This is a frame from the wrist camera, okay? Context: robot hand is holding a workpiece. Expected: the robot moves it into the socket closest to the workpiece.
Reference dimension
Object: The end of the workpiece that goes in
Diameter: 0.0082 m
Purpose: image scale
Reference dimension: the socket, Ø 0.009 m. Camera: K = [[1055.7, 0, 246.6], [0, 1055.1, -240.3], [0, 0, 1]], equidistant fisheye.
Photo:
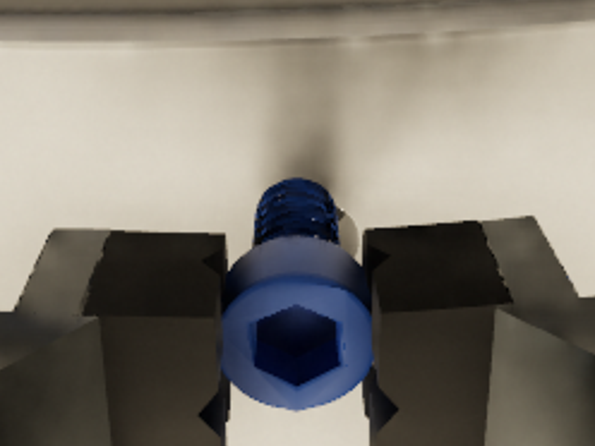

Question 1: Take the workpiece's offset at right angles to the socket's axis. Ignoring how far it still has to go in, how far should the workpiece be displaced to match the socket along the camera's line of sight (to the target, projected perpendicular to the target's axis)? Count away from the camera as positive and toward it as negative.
+4.2 mm
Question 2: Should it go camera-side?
No.
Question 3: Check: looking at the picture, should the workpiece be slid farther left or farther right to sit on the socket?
Farther right
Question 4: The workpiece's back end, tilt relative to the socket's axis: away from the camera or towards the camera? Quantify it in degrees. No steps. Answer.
1° away
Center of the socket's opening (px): x=315, y=241
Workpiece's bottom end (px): x=295, y=212
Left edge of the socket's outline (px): x=272, y=243
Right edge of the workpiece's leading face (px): x=336, y=210
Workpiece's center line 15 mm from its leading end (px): x=296, y=274
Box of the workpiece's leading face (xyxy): [255, 175, 336, 248]
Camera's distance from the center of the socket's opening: 11.4 cm
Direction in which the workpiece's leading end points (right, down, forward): [0.04, 0.04, 1.00]
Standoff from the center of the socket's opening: 1.8 mm
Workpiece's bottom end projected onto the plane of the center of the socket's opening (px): x=295, y=206
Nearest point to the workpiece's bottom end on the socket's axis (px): x=315, y=248
